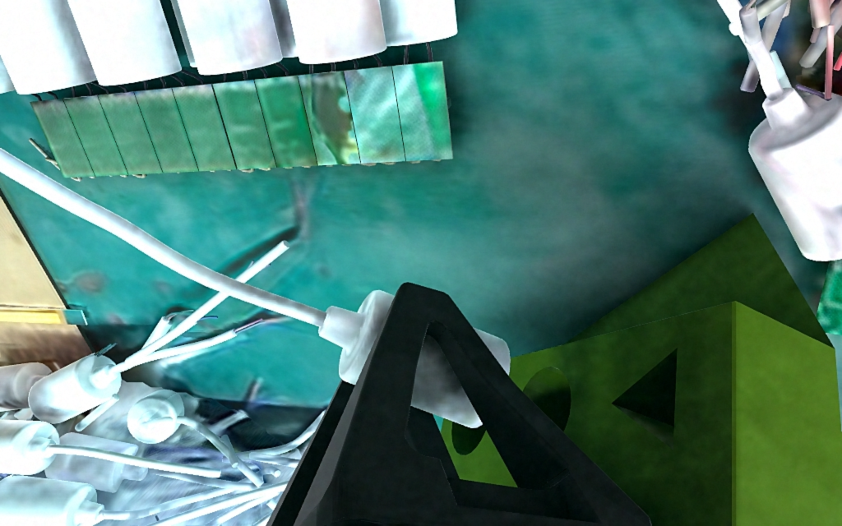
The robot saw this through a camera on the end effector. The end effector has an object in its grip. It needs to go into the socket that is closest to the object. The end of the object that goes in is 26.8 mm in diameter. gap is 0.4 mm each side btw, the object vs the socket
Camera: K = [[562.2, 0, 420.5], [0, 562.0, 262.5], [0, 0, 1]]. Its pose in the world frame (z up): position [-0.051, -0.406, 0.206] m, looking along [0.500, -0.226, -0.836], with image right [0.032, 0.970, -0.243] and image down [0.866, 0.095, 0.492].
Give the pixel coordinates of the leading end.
(485, 382)
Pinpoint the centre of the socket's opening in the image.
(541, 410)
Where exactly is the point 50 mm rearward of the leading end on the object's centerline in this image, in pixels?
(325, 320)
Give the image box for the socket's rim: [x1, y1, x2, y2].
[515, 366, 571, 456]
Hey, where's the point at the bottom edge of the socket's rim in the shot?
(528, 454)
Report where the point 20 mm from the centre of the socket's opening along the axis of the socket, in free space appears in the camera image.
(486, 391)
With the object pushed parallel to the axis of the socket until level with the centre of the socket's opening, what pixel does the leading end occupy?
(549, 405)
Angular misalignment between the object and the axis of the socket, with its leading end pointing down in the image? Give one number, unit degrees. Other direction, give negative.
1.6
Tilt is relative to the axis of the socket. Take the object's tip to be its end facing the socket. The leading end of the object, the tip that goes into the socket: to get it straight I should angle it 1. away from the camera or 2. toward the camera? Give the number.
1
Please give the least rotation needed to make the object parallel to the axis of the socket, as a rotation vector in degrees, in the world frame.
[-3, 2, -1]
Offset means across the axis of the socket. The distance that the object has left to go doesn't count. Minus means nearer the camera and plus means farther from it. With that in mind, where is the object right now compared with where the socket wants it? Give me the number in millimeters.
-3.2 mm
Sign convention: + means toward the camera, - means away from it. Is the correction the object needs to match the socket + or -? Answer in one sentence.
The correction is -.
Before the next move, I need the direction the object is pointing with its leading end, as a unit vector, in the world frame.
[0.48, 0.84, -0.23]
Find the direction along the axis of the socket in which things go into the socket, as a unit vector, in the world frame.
[0.50, 0.82, -0.29]
